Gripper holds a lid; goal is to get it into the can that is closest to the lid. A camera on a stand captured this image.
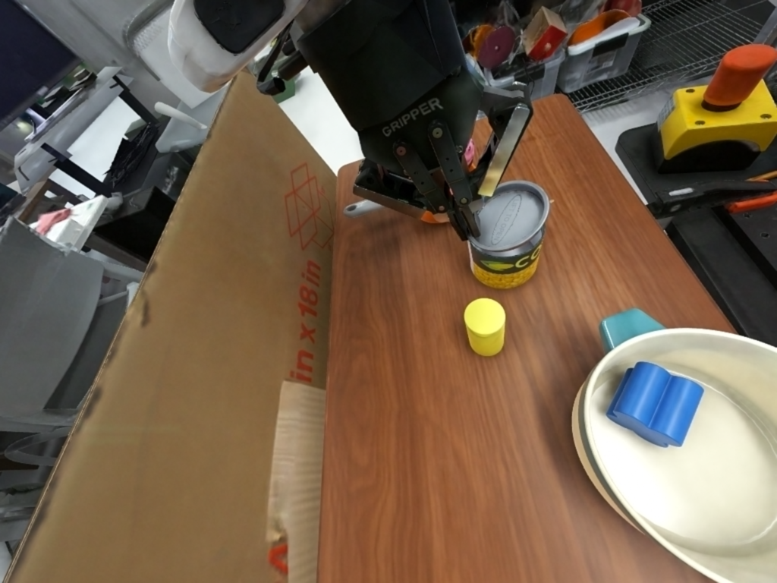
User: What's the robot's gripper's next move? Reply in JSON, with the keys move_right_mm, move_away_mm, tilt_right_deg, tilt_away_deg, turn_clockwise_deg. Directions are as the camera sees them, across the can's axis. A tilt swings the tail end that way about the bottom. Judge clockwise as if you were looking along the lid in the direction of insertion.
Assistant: {"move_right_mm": -2.1, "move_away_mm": 2.6, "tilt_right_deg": 17, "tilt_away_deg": 6, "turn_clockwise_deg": 0}
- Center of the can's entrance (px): [504, 227]
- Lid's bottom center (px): [507, 220]
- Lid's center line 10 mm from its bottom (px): [503, 214]
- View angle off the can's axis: 40°
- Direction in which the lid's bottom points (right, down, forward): [0.59, 0.37, 0.72]
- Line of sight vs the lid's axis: 39°
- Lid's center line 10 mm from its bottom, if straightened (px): [507, 212]
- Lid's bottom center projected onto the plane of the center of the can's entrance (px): [506, 230]
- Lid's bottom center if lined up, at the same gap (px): [504, 218]
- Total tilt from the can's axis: 18°
